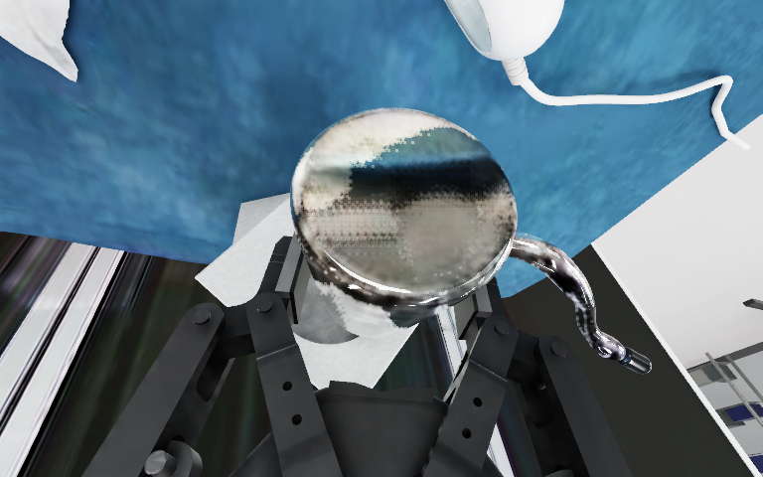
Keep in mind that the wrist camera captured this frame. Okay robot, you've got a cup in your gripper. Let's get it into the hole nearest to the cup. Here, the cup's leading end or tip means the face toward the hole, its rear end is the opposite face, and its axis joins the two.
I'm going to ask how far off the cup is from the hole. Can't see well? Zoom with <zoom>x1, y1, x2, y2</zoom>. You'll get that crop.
<zoom>240, 80, 530, 370</zoom>
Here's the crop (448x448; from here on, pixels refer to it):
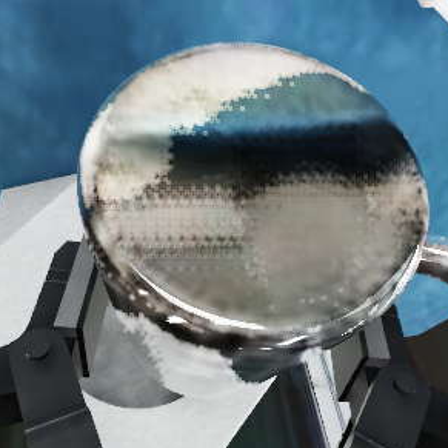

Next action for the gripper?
Shift the cup 23.1 mm left. Then slide it straight in.

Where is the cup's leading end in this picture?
[208, 313]

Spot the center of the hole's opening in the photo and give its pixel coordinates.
[142, 314]

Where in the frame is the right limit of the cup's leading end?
[289, 326]

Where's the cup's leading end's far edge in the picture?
[218, 239]

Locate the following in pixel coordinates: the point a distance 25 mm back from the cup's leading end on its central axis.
[217, 286]

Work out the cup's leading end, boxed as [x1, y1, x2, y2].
[123, 238, 288, 399]

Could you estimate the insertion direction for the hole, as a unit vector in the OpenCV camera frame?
[-0.13, 0.44, 0.89]

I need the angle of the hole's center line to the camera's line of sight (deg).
18 deg

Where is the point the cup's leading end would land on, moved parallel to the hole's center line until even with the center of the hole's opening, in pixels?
[202, 327]
